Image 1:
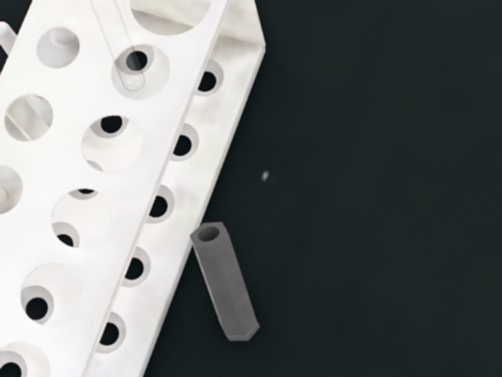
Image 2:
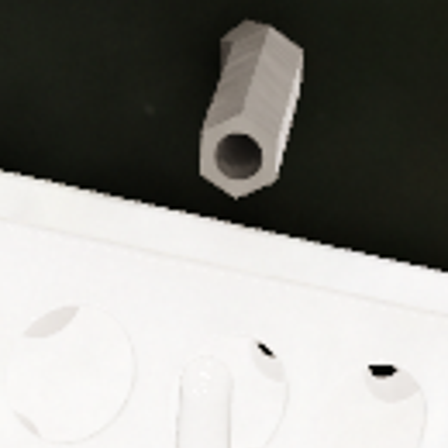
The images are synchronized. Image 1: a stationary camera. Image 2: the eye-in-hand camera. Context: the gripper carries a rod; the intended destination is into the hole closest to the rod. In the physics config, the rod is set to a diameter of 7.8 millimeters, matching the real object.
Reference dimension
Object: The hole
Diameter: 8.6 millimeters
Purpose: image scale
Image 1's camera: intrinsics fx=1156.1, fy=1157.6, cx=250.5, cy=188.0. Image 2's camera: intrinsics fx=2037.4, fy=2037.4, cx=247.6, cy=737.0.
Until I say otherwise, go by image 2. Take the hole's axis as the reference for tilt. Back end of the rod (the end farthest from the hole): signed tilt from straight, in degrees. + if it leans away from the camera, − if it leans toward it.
-2.4°
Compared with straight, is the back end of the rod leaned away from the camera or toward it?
Toward the camera
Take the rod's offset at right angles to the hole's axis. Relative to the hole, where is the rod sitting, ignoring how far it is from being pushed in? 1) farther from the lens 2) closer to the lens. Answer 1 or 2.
1
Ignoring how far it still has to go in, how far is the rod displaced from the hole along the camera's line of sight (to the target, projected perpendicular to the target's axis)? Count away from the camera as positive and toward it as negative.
+5.5 mm
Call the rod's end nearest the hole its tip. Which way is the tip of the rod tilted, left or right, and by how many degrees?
Left, 5.4 degrees
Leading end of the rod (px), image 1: [136, 87]
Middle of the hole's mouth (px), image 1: [208, 234]
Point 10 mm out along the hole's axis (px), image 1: [201, 214]
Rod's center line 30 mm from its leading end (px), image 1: [109, 16]
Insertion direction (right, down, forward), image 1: [0.23, 0.77, 0.59]
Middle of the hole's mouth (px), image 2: [238, 156]
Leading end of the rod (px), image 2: [206, 372]
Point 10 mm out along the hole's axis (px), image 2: [231, 177]
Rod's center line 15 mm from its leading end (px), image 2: [204, 418]
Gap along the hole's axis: 70.5 mm
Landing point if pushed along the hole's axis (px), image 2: [257, 194]
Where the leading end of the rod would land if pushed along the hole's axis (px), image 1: [190, 241]
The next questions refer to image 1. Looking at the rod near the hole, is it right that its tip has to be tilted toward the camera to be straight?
Yes
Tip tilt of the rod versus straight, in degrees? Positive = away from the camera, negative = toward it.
+5.8°
